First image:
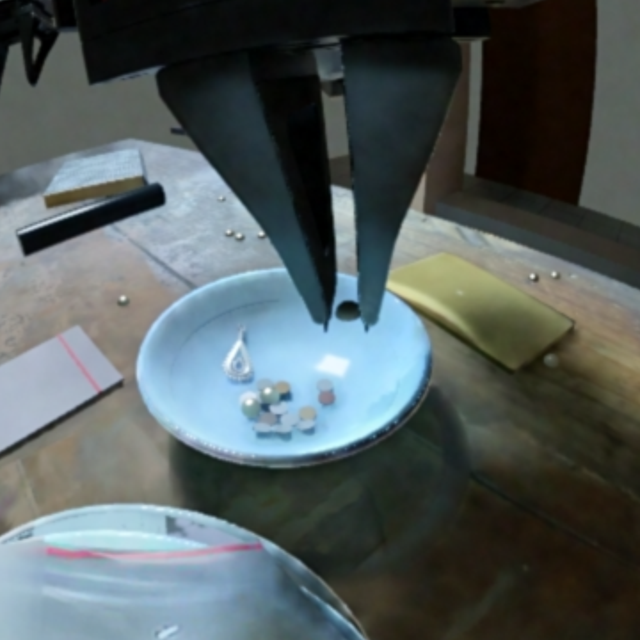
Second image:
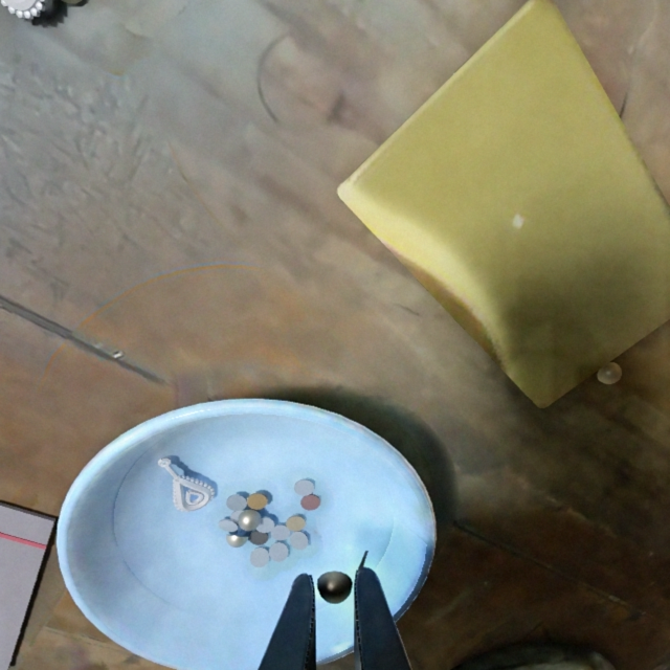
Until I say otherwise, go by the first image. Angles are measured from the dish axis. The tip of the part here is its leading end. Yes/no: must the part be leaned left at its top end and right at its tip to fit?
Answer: no
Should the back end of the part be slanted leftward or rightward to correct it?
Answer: It should be slanted rightward.
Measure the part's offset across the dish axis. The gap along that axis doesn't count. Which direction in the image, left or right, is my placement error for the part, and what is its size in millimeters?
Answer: Right, 19.2 mm
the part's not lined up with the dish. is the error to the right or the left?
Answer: to the right
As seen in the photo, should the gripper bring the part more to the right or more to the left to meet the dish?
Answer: It should bring it more to the left.
